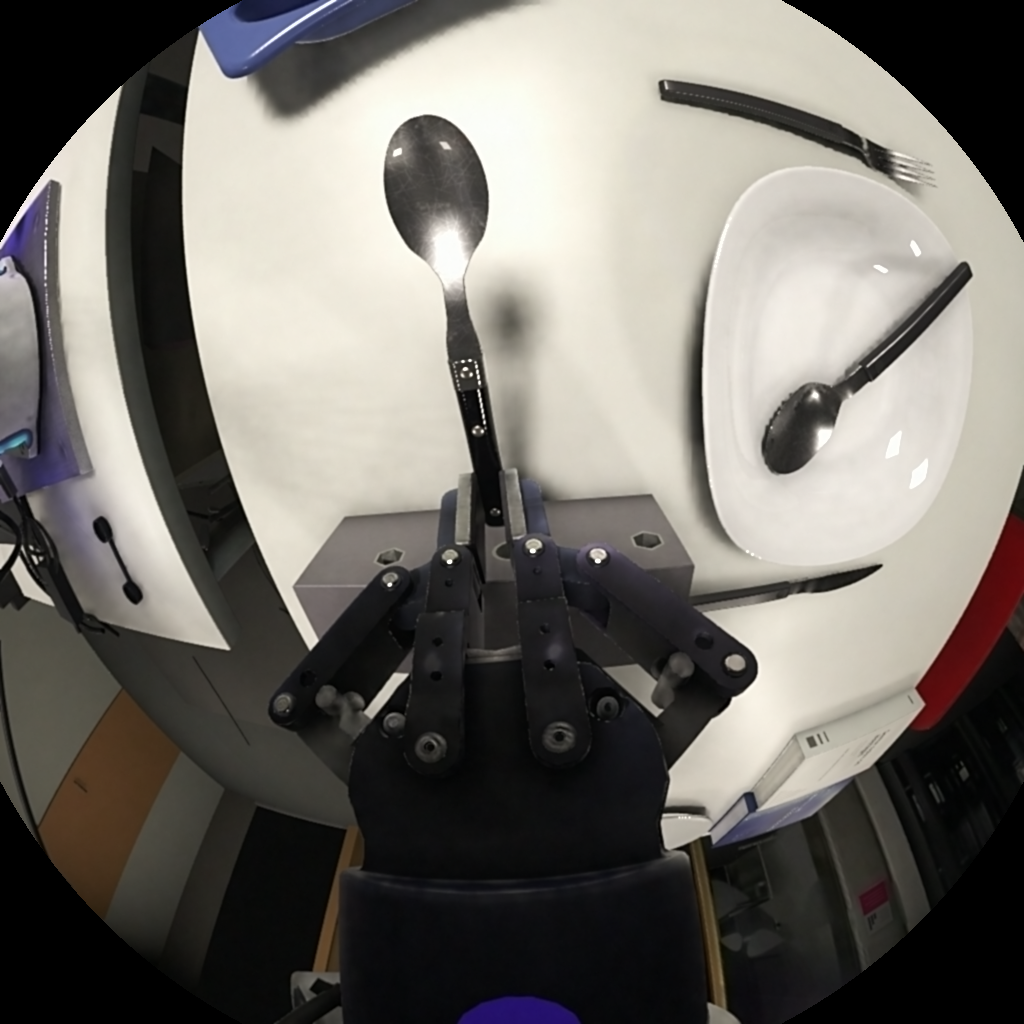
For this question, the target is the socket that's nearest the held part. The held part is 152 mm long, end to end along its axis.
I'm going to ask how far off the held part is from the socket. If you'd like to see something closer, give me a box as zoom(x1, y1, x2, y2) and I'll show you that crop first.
zoom(390, 400, 600, 610)
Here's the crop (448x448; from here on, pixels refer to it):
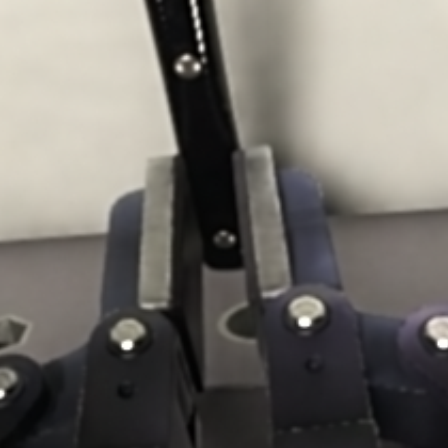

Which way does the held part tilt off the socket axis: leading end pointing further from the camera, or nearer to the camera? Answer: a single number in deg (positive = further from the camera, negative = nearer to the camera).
18.6

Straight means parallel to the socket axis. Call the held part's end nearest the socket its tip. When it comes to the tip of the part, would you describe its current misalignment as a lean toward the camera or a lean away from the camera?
Away

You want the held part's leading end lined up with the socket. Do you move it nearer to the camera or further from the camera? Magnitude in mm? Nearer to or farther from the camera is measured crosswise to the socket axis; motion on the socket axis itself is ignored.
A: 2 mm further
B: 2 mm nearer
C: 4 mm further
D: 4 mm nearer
D

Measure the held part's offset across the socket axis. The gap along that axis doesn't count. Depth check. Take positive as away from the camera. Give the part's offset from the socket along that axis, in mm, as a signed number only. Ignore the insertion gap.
+4

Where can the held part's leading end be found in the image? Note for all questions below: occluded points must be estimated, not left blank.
(233, 266)

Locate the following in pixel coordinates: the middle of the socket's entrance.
(267, 320)

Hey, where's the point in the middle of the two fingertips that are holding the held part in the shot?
(218, 192)

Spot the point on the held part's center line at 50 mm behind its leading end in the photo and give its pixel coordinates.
(191, 62)

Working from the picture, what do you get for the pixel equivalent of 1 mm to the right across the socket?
4.9

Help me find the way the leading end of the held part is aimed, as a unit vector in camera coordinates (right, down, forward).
[0.11, 0.68, 0.72]

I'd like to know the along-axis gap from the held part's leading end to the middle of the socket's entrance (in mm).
12 mm

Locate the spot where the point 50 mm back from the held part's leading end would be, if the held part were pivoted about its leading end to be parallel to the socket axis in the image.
(202, 23)

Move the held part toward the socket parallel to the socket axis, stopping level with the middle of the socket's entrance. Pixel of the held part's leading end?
(239, 314)
